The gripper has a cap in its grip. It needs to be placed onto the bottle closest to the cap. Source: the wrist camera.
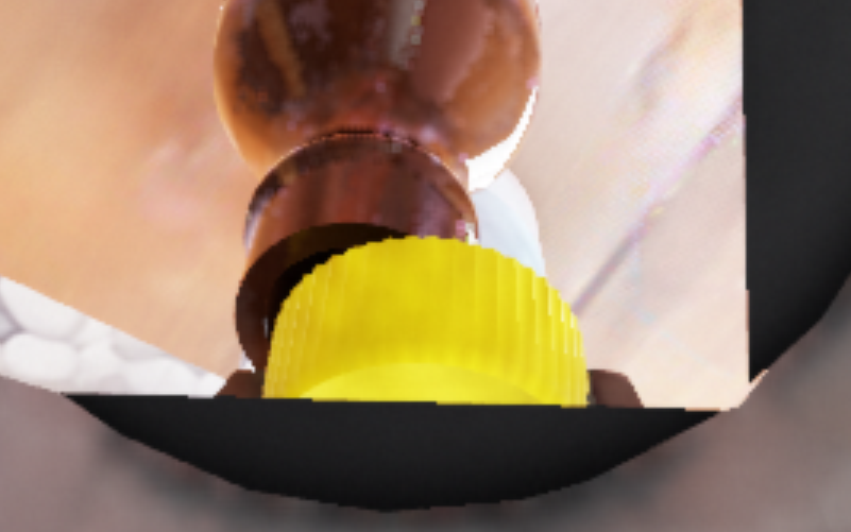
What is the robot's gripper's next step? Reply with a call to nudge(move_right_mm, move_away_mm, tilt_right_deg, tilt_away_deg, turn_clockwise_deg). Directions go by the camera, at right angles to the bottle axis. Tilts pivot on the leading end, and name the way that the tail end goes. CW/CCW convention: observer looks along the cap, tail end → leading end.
nudge(-7.6, 0.4, 1, -6, 0)

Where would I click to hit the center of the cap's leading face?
(427, 353)

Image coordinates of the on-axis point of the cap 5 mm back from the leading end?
(426, 394)

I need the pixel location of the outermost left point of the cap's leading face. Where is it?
(273, 342)

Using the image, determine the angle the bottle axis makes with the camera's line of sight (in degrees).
41.1 degrees

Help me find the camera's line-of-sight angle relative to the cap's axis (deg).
48.1 degrees

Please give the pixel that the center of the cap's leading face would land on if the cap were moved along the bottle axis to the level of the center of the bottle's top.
(427, 323)

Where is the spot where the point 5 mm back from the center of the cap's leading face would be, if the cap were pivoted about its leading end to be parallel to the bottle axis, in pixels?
(427, 390)
